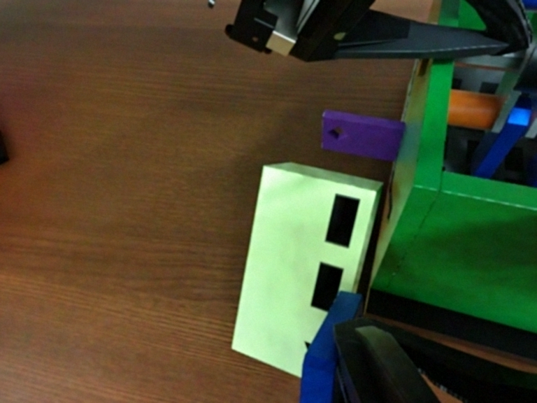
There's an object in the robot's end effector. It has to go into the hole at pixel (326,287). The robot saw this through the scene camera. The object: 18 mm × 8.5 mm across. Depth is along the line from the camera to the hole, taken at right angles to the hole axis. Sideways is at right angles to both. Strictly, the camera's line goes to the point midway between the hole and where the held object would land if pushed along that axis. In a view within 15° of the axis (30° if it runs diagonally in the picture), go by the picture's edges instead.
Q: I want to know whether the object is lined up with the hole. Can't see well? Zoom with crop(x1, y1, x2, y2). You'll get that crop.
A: crop(260, 213, 450, 403)
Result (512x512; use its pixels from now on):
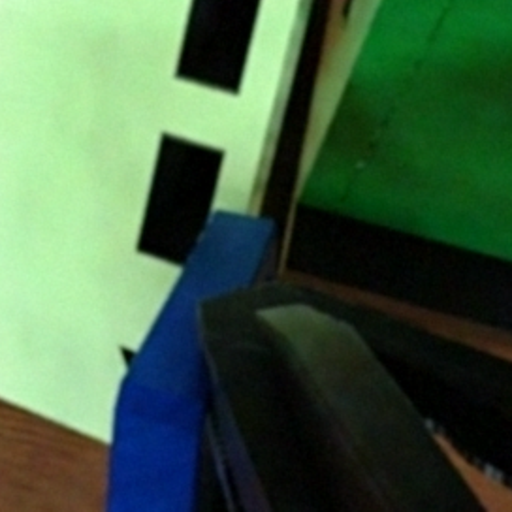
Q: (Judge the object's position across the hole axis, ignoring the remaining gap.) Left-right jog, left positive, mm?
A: 12 mm
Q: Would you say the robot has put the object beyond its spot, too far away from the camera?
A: Yes
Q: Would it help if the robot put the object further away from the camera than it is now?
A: No
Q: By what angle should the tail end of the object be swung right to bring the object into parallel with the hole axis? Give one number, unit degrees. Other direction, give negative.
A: 1
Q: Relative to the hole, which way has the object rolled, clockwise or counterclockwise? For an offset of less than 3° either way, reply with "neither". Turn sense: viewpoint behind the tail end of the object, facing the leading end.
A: counterclockwise
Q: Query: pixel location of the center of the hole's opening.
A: [179, 202]
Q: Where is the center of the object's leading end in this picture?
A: [245, 261]
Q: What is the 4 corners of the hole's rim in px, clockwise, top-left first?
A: [162, 136], [222, 154], [195, 268], [137, 247]
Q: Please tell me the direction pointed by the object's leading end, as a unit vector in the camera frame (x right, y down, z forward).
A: [0.38, -0.14, 0.91]
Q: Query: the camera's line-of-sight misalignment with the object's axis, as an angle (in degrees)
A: 26°
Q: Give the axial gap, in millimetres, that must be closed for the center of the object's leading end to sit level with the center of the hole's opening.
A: 5 mm
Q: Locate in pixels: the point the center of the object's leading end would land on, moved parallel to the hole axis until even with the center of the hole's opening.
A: [250, 246]
